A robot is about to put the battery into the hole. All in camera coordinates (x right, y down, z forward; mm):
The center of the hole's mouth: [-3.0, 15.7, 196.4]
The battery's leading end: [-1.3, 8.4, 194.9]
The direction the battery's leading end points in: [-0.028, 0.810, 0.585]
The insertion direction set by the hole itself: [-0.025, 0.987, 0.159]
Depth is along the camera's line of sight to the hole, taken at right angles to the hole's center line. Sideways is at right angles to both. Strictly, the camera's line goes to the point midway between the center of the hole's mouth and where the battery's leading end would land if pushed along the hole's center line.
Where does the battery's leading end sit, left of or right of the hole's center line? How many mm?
1.5 mm right
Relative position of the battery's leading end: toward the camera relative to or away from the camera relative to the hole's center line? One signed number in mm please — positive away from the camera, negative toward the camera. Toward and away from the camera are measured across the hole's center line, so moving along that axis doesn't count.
-0.3
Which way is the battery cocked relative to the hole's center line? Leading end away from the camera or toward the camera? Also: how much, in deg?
26.7° away
